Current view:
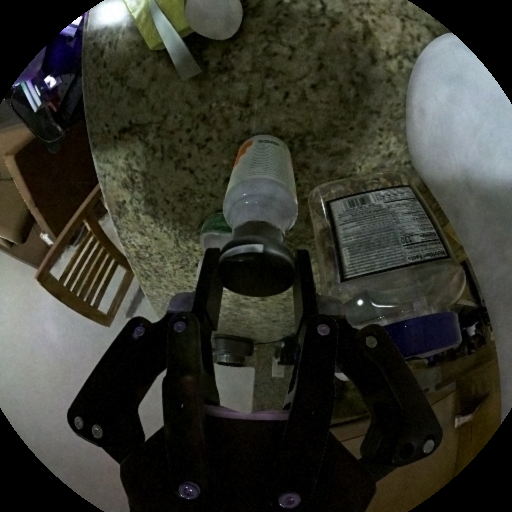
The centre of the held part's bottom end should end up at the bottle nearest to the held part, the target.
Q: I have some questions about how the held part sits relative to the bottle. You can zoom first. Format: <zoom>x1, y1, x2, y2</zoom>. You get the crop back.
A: <zoom>200, 170, 330, 300</zoom>
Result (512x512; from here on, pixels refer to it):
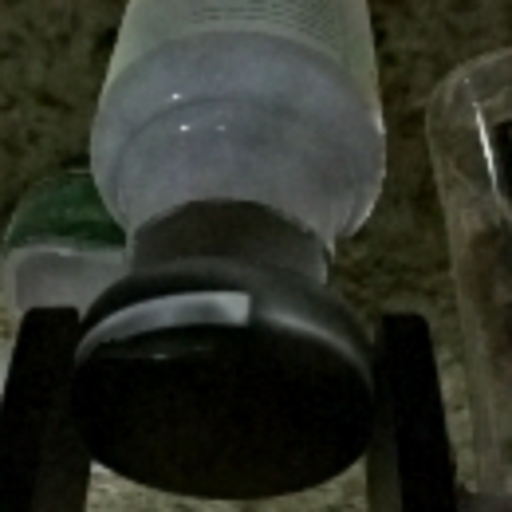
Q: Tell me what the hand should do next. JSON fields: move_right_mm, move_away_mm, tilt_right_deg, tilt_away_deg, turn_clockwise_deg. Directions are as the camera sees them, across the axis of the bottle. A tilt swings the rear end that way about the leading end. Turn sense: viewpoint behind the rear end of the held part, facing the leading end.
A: {"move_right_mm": -0.3, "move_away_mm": 0.4, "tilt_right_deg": -1, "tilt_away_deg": 0, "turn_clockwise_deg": 0}
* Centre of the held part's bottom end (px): (224, 350)
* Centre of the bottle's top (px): (228, 273)
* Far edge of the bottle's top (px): (223, 335)
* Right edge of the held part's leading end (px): (367, 359)
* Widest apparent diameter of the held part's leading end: 289 px
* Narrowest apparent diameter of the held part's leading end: 167 px
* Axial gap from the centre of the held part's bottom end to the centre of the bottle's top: 14 mm
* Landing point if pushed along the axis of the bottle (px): (230, 272)
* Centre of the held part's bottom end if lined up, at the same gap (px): (221, 351)
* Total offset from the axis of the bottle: 1 mm
